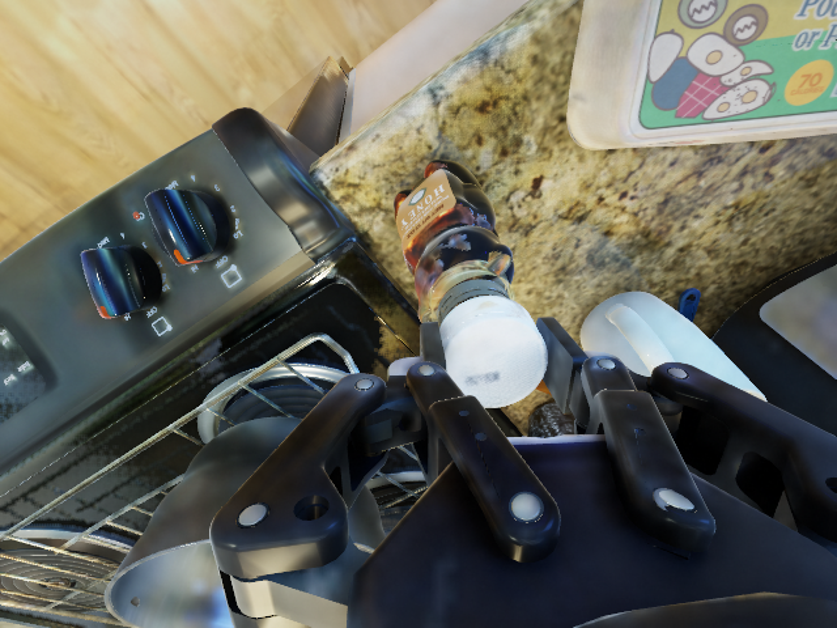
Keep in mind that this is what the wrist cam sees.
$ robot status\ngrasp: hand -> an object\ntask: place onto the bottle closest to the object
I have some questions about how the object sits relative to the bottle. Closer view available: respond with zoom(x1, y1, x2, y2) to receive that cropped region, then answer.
zoom(390, 260, 550, 420)
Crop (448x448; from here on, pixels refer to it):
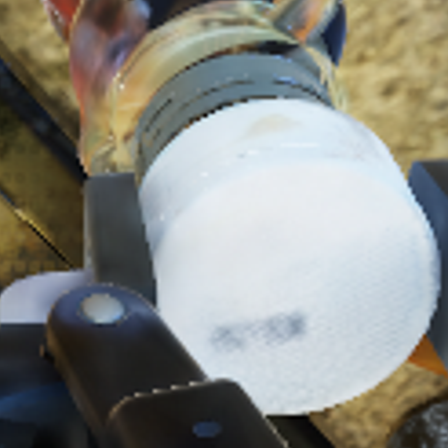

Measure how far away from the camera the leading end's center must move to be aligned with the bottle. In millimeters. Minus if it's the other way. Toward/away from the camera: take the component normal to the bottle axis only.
2.9

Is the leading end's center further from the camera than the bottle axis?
no

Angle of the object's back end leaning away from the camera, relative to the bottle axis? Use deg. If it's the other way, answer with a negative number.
-14

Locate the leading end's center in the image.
(268, 227)

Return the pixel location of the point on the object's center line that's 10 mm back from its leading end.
(281, 261)

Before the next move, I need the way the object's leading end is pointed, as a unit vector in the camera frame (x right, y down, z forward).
[-0.03, -0.42, 0.91]

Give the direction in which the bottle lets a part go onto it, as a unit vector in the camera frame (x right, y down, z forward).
[-0.11, -0.61, 0.79]

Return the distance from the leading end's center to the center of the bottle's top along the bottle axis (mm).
14.4 mm

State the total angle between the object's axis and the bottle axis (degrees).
14 deg
